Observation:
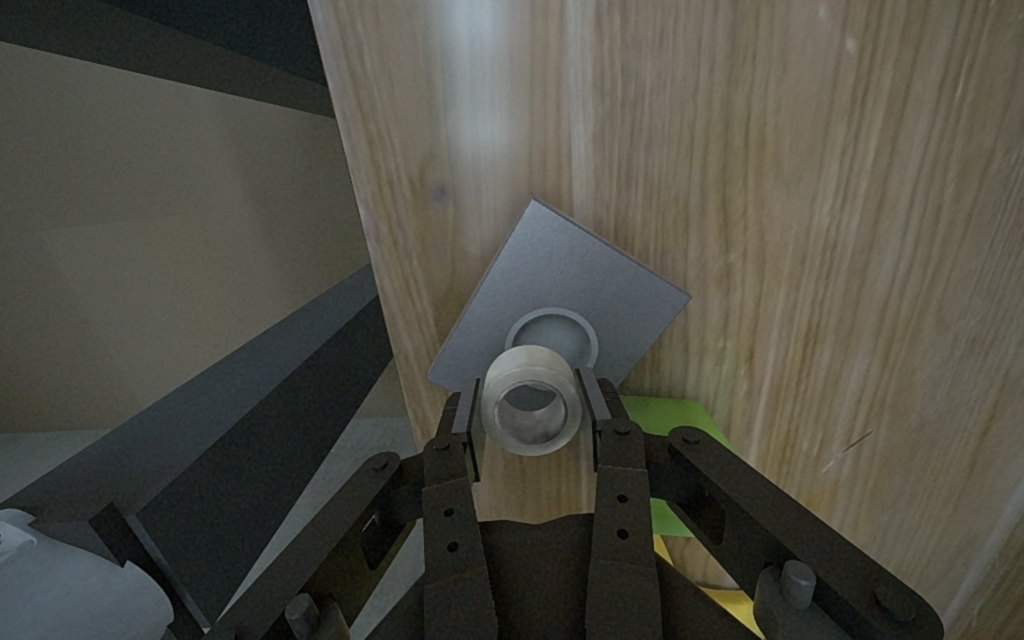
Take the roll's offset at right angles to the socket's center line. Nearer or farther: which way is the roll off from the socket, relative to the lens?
Farther
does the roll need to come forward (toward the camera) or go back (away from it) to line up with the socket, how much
forward, 1.7 mm
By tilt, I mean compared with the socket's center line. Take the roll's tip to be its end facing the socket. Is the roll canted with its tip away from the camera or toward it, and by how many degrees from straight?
Tip away from the camera, 4°
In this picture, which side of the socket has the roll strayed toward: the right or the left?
It has strayed toward the left.
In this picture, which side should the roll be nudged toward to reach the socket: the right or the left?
It should be nudged toward the right.
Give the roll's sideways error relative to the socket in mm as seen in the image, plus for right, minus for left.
-11.7 mm
